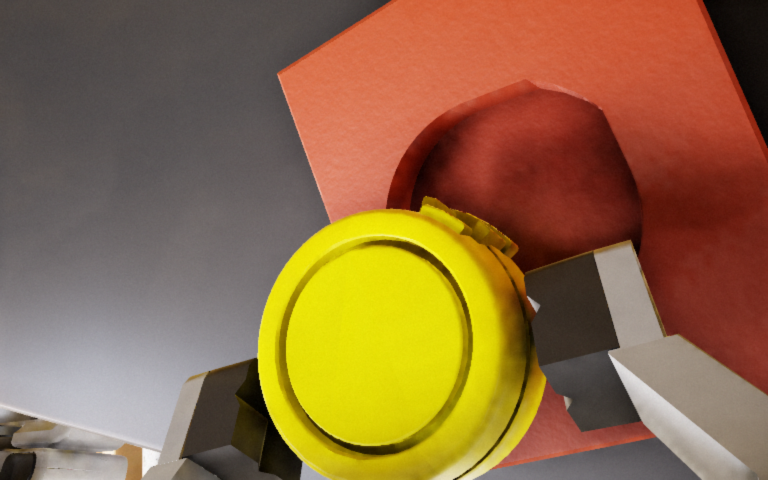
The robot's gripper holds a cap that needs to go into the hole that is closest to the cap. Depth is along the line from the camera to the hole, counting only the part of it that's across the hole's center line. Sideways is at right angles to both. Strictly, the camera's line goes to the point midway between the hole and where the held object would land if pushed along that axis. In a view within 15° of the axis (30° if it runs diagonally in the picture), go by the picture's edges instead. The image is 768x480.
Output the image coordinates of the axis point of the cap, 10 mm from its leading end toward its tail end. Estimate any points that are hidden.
(395, 339)

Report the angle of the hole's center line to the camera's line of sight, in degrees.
16

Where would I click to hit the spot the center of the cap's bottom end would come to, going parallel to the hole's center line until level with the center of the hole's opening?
(441, 331)

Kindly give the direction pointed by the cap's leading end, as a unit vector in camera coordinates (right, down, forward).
[0.44, 0.22, 0.87]

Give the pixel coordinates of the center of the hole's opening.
(504, 218)

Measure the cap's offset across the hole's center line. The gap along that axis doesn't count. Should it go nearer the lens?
Yes

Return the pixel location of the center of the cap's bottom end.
(420, 344)

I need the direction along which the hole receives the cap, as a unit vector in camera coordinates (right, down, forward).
[0.45, -0.08, 0.89]

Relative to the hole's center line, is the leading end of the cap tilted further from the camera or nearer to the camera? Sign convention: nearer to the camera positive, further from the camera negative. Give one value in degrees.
-7

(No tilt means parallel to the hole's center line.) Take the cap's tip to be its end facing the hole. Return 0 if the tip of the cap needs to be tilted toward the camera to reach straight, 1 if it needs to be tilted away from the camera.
0
